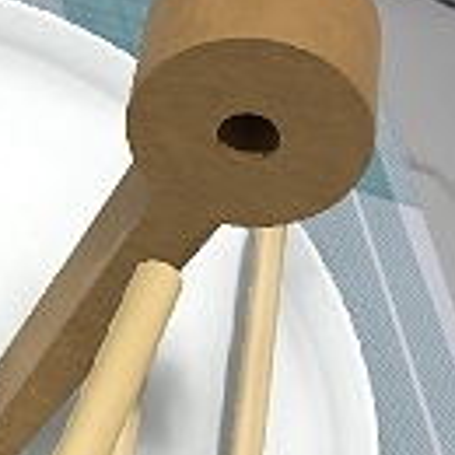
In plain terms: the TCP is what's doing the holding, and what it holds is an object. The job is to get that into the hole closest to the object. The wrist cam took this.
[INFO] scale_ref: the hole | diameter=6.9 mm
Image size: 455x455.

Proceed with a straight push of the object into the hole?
Not yet. Swing the object's back end 12° to the right and 13° nearer to the camera, pivoting on its leading end. Move the object 6.6 mm to the right and 3.1 mm further from the camera. Then guide it straight in.
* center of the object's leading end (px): (161, 273)
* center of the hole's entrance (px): (248, 137)
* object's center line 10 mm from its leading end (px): (126, 354)
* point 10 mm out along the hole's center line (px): (239, 197)
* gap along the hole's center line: 26.2 mm
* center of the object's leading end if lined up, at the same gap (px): (224, 305)
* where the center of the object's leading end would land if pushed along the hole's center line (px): (191, 107)
